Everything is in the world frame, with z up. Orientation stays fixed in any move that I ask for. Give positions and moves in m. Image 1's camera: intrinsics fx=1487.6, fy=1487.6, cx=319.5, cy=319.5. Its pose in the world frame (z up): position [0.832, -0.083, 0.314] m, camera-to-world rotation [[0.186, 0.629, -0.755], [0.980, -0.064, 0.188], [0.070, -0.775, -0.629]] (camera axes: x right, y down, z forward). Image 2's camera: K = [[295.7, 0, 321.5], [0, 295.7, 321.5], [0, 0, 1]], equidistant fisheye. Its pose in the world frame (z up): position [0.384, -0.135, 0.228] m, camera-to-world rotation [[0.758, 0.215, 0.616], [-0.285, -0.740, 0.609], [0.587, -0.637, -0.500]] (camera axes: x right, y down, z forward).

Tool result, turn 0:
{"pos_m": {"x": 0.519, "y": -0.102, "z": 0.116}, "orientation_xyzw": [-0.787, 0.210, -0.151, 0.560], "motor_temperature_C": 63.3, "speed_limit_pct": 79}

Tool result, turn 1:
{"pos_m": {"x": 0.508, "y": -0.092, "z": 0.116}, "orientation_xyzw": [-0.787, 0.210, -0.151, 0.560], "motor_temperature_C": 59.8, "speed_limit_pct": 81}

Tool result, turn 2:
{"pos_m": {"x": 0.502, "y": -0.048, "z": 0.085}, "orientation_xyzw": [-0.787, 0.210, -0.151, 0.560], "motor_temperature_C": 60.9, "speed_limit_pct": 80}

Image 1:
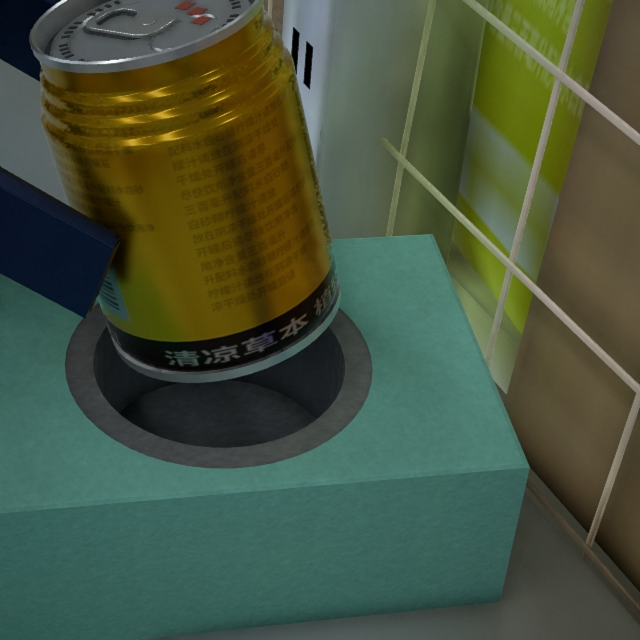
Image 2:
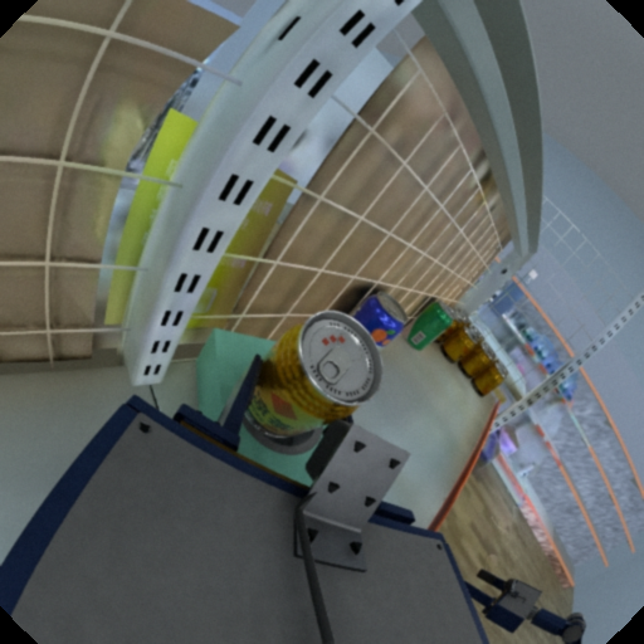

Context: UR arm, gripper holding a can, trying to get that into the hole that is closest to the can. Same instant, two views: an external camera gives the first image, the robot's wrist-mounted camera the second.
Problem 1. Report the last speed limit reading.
80%

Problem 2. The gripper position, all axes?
{"x": 0.502, "y": -0.048, "z": 0.085}

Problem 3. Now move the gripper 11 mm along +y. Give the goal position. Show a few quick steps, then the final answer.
Now at {"x": 0.502, "y": -0.048, "z": 0.085}
Move by {"x": 0.000, "y": 0.011, "z": 0.000}
x: 0.502 + 0.000 = 0.502
y: -0.048 + 0.011 = -0.037
z: 0.085 + 0.000 = 0.085
Answer: {"x": 0.502, "y": -0.037, "z": 0.085}
